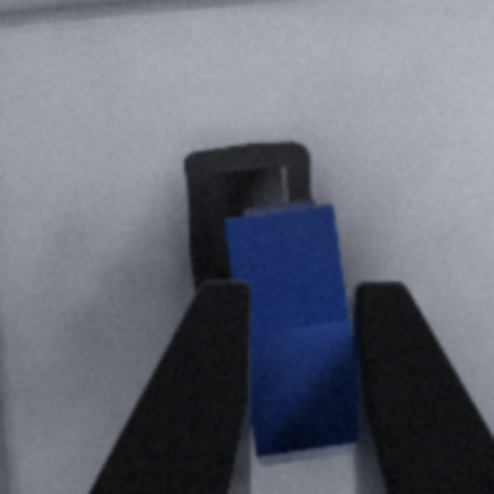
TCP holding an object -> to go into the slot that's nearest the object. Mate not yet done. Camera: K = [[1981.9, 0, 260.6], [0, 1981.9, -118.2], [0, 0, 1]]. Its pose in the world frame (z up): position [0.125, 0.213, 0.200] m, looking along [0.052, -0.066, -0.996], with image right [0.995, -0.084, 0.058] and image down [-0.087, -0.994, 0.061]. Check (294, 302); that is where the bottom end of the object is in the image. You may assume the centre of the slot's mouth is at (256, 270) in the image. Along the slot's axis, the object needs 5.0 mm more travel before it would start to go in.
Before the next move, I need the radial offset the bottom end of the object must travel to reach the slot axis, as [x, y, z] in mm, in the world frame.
[-3.1, 1.9, 0.0]

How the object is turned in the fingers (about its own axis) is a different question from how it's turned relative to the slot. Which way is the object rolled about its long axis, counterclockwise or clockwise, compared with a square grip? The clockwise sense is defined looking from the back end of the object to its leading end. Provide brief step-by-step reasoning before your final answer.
Across its leading end, its midline runs from (260, 307) to (329, 296)
Square in the fingers, that would run from (259, 302) to (329, 302)
So it's rolled about 9° counterclockwise
Final answer: Counterclockwise

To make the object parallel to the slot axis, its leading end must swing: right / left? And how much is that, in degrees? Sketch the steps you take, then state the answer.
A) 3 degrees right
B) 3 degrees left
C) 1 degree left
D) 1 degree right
Leading end at (294, 302)
20 mm back along its center line: (300, 364)
If it were straight, that would be at (313, 368)
The difference has a component of 11.6 px left
At about 12.26 px/mm, that's 11.6 / 12.26 = 0.9 mm
Its back end leans asin(0.9 / 20) = 3° that way, so its leading end points right
Final answer: B

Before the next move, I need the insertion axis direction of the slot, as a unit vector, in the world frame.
[0.00, 0.00, -1.00]

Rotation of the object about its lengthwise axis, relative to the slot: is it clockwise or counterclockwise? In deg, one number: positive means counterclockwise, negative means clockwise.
4

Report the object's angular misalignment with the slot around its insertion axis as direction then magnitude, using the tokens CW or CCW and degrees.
CCW 4

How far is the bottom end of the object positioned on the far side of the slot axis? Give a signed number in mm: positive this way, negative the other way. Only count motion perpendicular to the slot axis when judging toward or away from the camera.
2.4

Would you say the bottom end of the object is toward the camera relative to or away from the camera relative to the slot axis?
Away

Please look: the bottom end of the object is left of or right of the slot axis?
Right

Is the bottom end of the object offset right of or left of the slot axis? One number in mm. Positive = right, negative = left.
2.8

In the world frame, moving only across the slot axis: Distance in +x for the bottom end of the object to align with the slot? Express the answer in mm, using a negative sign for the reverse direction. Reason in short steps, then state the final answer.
Move right ≈ -2.8 mm, along [0.99, 0.15, 0.00]
Move away from the camera ≈ -2.4 mm, along [0.15, -0.99, 0.00]
x: -2.8 × 0.99 + -2.4 × 0.15 = -3.1 mm
Final answer: -3.1

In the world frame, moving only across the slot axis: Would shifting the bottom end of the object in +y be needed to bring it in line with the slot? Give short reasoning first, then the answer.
Move right ≈ -2.8 mm, along [0.99, 0.15, 0.00]
Move away from the camera ≈ -2.4 mm, along [0.15, -0.99, 0.00]
y: -2.8 × 0.15 + -2.4 × -0.99 = 2.0 mm
Final answer: Yes

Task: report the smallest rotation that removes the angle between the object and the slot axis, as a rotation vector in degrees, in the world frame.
[1, 3, 0]

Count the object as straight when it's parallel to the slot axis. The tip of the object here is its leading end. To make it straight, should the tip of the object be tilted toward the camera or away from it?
The tip should be tilted 2° toward the camera.

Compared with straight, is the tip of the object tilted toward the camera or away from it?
The tip is tilted 2° away from the camera.

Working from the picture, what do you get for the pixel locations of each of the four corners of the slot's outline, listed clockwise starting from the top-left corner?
(207, 172), (287, 165), (304, 368), (225, 376)

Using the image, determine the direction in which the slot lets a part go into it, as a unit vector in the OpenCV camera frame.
[-0.06, -0.06, 1.00]

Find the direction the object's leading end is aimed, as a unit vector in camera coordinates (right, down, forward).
[0.00, -0.04, 1.00]

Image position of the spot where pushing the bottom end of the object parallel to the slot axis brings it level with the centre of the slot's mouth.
(290, 287)

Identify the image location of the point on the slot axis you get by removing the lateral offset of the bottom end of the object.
(259, 284)
